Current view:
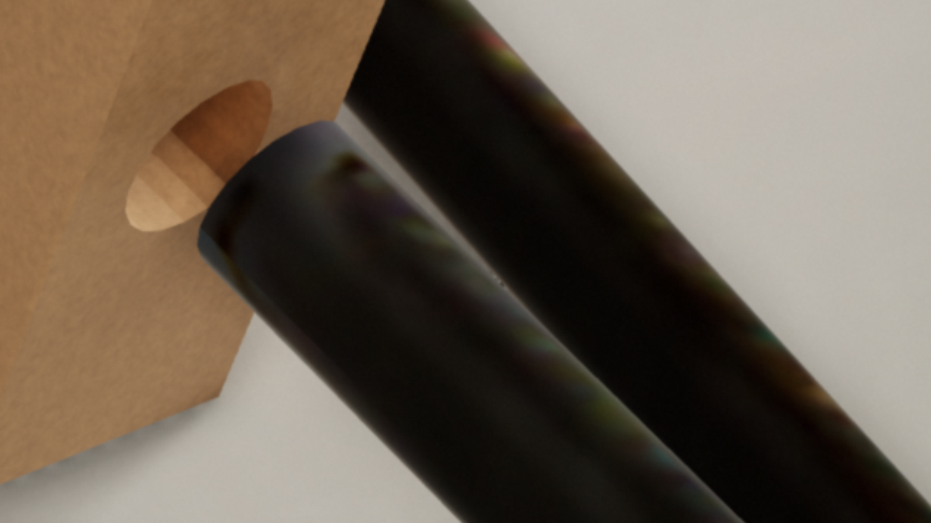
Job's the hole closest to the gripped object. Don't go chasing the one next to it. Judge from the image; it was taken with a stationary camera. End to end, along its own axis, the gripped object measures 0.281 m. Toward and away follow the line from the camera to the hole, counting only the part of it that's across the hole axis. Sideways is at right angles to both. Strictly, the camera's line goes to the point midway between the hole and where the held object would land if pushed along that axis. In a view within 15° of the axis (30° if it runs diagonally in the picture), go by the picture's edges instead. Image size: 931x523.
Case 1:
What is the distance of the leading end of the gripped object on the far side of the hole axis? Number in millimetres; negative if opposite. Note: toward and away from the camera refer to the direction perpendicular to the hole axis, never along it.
-2
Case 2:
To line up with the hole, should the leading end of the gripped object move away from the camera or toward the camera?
away
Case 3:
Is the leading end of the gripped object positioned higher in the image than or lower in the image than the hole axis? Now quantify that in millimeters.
higher, 2 mm
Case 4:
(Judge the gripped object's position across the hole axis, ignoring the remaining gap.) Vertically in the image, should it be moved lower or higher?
Lower
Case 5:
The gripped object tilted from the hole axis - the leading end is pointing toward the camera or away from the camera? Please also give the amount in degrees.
away, 1°
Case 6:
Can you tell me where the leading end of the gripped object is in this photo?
(270,191)
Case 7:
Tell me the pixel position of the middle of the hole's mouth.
(201,155)
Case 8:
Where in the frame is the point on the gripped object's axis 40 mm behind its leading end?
(535,456)
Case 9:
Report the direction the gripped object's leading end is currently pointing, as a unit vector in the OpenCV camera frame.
[-0.64, -0.62, 0.45]
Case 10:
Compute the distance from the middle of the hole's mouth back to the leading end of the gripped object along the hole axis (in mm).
9 mm
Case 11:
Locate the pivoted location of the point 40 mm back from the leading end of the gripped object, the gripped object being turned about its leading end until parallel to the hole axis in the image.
(540,457)
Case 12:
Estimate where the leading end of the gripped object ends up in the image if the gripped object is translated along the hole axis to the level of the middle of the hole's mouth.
(212,133)
